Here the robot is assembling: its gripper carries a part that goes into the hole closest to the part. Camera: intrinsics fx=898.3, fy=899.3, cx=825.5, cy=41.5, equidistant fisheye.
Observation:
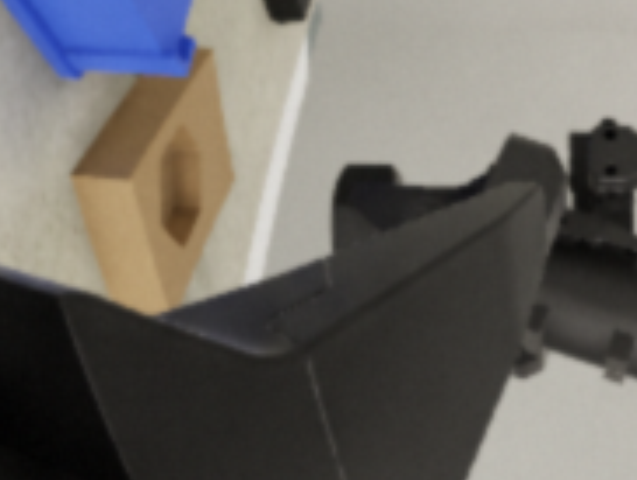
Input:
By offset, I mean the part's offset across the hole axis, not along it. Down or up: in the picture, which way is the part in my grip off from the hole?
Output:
down
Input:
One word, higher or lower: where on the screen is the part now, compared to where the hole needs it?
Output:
lower
